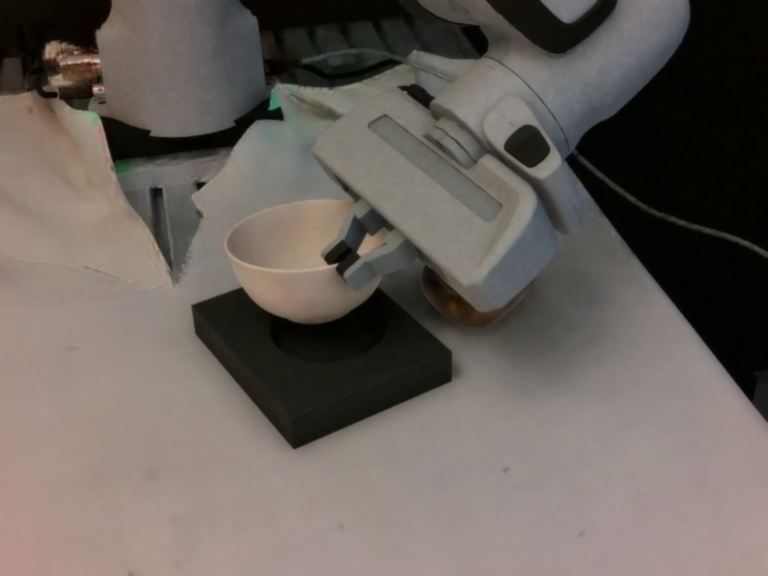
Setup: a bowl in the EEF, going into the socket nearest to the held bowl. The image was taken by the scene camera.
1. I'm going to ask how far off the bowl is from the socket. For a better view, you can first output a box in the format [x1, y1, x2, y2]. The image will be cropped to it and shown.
[180, 230, 400, 450]
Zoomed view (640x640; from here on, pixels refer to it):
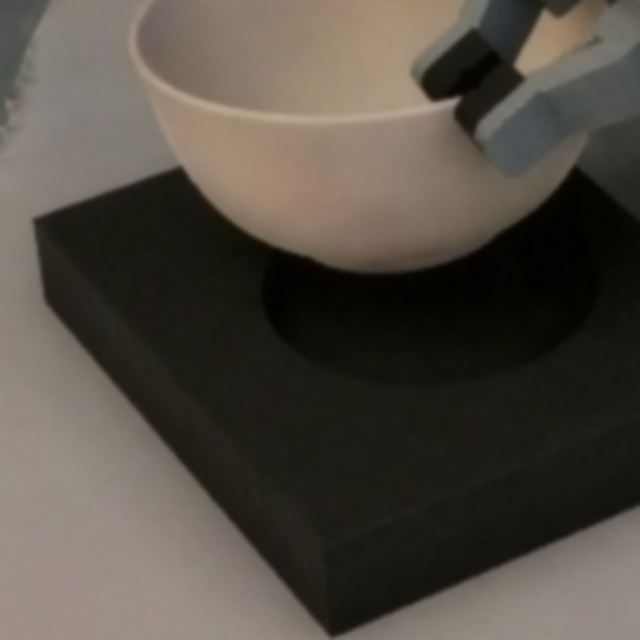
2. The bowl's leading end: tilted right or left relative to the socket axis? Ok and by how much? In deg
3° right
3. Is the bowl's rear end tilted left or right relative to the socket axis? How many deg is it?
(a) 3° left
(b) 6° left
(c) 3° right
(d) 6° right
a
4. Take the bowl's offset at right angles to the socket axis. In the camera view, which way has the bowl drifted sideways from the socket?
To the left
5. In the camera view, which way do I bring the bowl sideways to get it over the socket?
To the right
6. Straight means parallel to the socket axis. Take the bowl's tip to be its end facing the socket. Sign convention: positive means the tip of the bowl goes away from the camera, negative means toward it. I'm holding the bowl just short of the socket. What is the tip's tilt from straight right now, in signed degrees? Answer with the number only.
-7
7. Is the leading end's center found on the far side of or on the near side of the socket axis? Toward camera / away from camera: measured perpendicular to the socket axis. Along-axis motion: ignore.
far side
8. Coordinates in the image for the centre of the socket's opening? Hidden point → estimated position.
[431, 280]
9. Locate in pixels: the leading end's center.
[400, 220]
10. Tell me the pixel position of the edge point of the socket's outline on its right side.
[600, 269]
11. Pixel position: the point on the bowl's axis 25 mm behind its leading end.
[389, 130]
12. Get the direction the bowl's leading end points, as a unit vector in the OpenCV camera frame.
[0.08, 0.88, 0.46]
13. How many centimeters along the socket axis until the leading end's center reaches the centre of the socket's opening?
1.1 cm
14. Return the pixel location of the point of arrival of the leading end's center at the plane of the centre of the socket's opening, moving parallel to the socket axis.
[403, 255]
